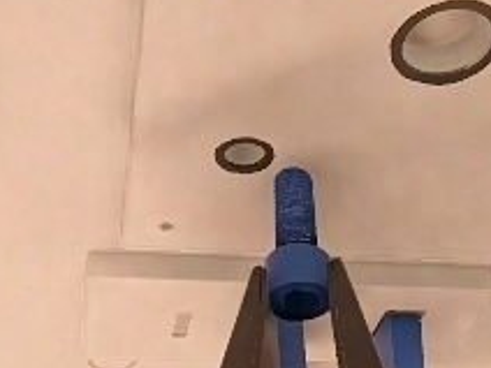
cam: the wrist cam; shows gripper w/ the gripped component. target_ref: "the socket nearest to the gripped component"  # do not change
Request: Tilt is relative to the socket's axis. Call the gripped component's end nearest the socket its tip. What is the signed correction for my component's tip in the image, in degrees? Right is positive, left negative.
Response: -2°
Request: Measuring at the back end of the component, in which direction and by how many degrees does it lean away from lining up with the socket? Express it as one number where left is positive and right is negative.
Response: +2°
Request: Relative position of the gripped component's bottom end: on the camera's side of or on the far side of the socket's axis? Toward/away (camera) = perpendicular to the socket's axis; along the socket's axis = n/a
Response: Far side
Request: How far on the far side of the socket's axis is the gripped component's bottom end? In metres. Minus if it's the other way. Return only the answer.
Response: 0.0059
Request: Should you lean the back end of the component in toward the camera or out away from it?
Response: away
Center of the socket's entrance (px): x=244, y=156
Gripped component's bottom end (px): x=293, y=180
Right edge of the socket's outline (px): x=265, y=154
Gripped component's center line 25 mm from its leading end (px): x=299, y=285
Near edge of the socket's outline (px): x=243, y=143
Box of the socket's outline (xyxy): [224, 143, 265, 168]
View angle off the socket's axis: 53°
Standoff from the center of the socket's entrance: 0.0030 m
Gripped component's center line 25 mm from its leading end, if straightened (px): x=305, y=293
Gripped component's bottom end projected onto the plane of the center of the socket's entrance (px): x=291, y=168
